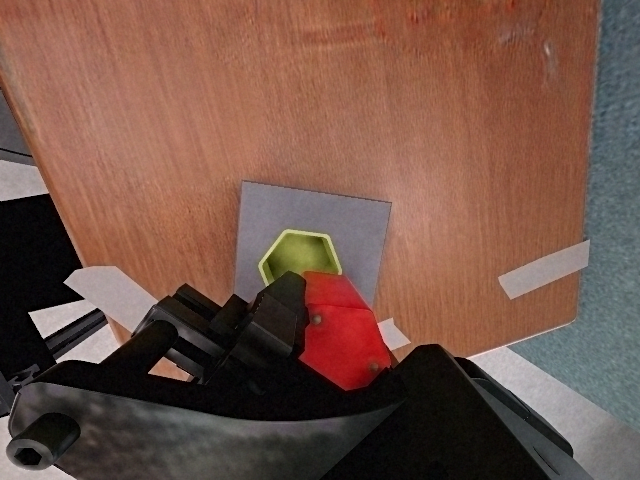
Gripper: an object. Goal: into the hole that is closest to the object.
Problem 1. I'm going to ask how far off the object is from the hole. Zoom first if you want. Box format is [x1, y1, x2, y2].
[200, 190, 420, 410]
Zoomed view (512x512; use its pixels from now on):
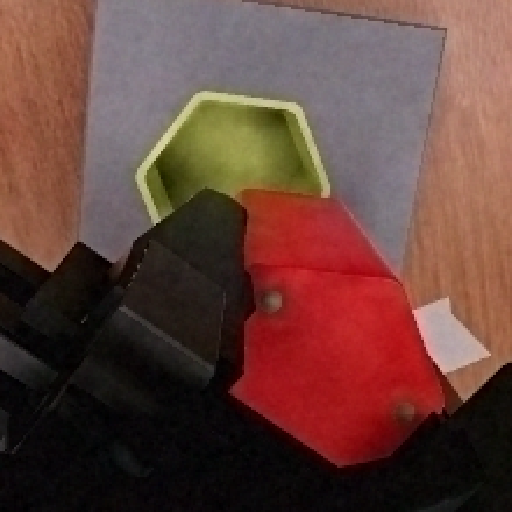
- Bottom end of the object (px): (276, 276)
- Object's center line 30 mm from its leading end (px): (292, 359)
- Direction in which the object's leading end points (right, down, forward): [-0.09, -0.13, 0.99]
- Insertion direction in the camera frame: [-0.18, -0.18, 0.97]
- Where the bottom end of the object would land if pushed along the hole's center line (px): (265, 244)
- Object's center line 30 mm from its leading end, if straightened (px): (307, 366)
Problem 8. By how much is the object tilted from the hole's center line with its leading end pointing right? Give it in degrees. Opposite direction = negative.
4
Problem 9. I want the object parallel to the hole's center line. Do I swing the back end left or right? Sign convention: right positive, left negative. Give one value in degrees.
4
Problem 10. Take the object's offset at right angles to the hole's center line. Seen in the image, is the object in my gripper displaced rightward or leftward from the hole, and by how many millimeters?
Rightward, 2.6 mm
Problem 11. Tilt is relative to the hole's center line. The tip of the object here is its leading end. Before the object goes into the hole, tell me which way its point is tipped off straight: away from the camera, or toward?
Away
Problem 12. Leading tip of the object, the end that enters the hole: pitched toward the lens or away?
Away
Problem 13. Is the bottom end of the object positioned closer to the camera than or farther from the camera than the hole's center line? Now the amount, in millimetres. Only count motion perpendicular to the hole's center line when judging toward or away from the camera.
Farther, 17.9 mm
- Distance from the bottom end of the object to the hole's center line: 18.1 mm
